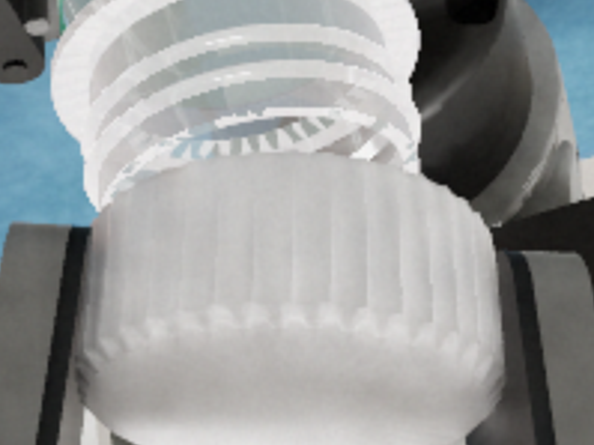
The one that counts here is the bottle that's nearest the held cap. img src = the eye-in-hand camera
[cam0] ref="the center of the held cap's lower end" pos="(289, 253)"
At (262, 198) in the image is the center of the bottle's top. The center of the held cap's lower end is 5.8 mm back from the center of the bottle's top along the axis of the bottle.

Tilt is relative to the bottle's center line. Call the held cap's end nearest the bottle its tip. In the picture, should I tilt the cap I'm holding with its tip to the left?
Yes
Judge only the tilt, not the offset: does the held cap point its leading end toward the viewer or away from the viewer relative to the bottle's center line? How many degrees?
Away, 1°
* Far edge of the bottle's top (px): (276, 268)
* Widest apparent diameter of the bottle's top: 323 px
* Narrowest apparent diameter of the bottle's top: 156 px
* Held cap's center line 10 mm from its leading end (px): (287, 361)
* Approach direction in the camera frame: [-0.19, -0.75, 0.63]
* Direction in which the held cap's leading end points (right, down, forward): [0.01, -0.76, 0.65]
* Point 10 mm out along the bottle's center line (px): (281, 298)
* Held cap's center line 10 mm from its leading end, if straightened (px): (311, 359)
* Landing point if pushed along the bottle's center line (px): (278, 197)
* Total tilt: 12°
